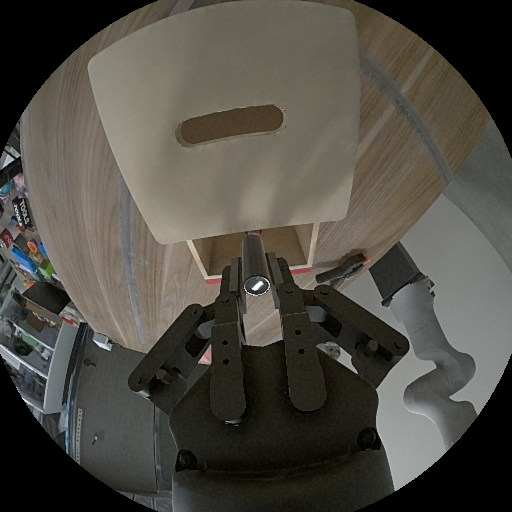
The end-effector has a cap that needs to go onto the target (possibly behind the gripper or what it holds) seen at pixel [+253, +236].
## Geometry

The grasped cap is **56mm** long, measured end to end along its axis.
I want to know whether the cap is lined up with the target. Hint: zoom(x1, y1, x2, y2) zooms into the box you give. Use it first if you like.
zoom(190, 190, 290, 290)
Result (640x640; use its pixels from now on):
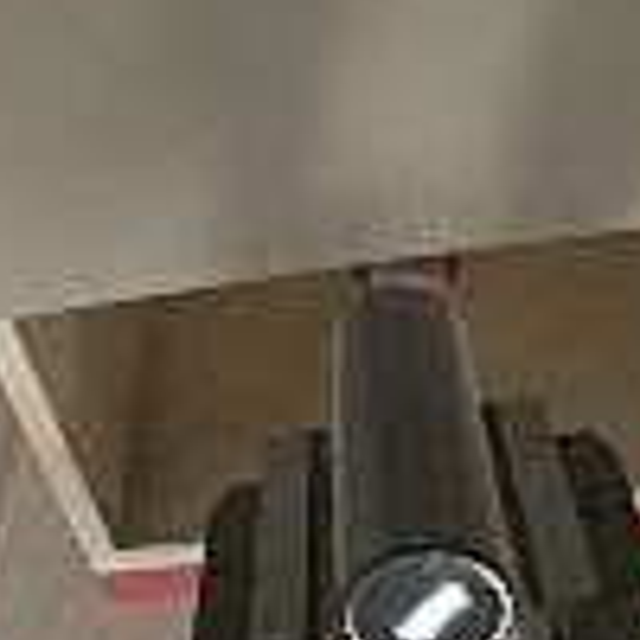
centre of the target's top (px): (409, 295)
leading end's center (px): (398, 342)
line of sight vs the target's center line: 40.5 degrees
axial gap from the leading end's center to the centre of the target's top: 13 mm
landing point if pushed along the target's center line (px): (394, 284)
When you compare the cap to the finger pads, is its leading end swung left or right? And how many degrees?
right, 0.2 degrees
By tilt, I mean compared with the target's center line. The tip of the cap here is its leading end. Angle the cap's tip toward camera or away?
toward
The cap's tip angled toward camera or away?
away
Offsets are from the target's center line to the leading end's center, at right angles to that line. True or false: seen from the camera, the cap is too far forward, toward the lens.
True
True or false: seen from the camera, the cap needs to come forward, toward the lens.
False
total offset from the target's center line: 3 mm
